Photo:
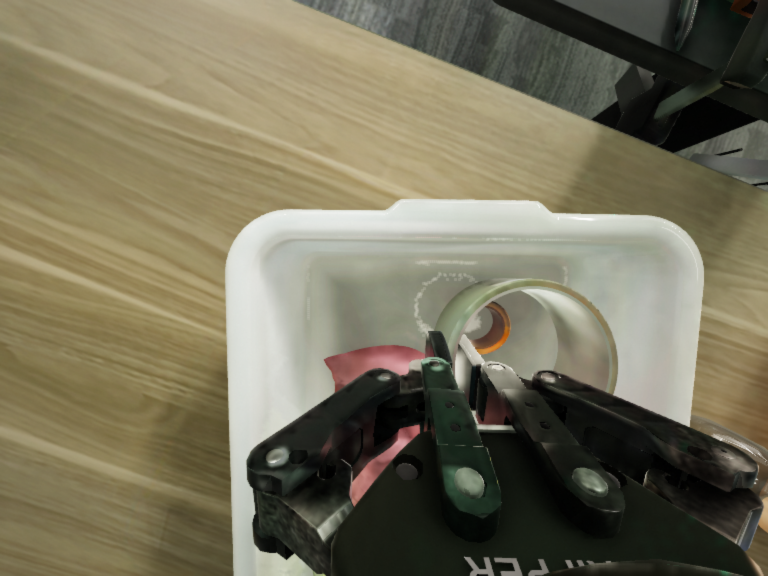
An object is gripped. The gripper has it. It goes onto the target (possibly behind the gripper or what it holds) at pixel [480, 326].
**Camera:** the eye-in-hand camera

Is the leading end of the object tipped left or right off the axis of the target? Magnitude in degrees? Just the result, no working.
0 degrees
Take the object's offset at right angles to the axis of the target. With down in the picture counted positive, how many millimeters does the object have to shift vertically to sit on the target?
-2.2 mm
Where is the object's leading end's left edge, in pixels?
[429, 346]
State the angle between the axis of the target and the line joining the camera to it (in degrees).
21
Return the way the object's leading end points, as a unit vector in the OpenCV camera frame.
[0.01, -0.04, 1.00]
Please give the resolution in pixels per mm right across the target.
1.3
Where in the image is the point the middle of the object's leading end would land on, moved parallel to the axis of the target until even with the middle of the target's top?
[476, 329]
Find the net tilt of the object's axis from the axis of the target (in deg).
3
